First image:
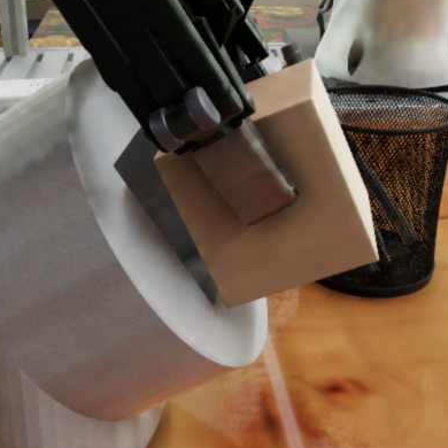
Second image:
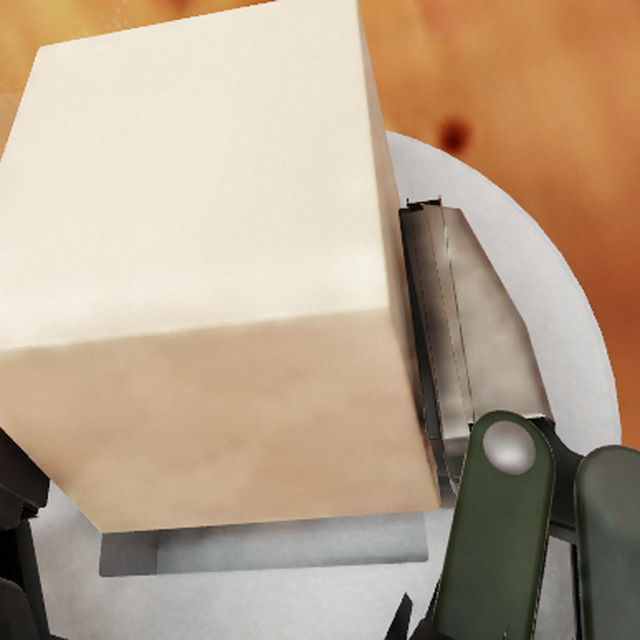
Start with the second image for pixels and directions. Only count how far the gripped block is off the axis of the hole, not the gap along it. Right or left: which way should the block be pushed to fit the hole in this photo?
It should be pushed to the left.

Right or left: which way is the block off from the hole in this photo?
It's off to the right.

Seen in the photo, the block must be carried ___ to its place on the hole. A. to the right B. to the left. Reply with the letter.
B

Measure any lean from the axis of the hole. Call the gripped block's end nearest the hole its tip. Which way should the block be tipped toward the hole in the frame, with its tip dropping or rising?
rising

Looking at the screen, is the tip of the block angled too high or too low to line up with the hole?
Too low

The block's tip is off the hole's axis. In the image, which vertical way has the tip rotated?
Down

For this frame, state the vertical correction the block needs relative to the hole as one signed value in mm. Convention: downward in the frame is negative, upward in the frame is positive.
-2.9 mm

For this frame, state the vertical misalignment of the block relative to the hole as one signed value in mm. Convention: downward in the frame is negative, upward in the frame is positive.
+2.9 mm

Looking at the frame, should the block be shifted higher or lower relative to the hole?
Lower
